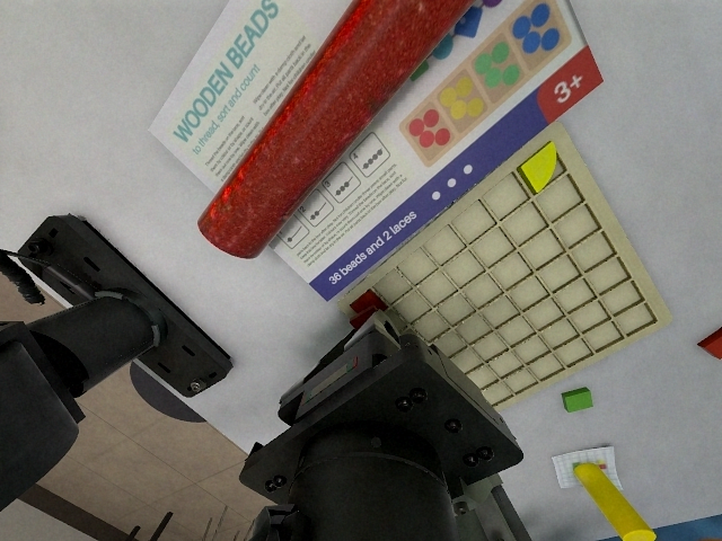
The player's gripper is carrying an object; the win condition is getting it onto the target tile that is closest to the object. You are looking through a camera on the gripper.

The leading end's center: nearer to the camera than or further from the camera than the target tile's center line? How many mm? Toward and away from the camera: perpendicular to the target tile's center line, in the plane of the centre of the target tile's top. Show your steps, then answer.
Leading end at [369, 321], target tile at [368, 307]
Gap along the axis ≈ 17.5 mm
Pushed straight on, it lands at [369, 311]
Its miss has a component of 3.8 px further from the camera
Scale that way ≈ 0.94 px/mm
Offset = 3.8 / 0.94 = 4.0 mm
Final answer: 4.0 mm further
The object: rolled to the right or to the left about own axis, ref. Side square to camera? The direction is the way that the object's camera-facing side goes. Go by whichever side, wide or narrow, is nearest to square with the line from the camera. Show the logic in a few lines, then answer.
Across its leading end, its midline runs from [358, 328] to [382, 314]
Square to the camera, that would run from [355, 321] to [384, 322]
So it's rolled about 35° to the left
Final answer: left
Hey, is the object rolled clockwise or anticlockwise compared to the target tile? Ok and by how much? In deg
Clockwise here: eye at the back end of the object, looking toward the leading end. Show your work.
Across its leading end, its midline runs from [358, 328] to [382, 314]
Matched to the target tile, that would run from [359, 330] to [380, 313]
So it's rolled about 9° clockwise
Final answer: 9 deg clockwise
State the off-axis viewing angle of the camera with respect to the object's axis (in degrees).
35
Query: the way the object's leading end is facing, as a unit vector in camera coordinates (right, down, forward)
[0.04, -0.36, 0.93]
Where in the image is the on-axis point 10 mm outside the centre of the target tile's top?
[368, 313]
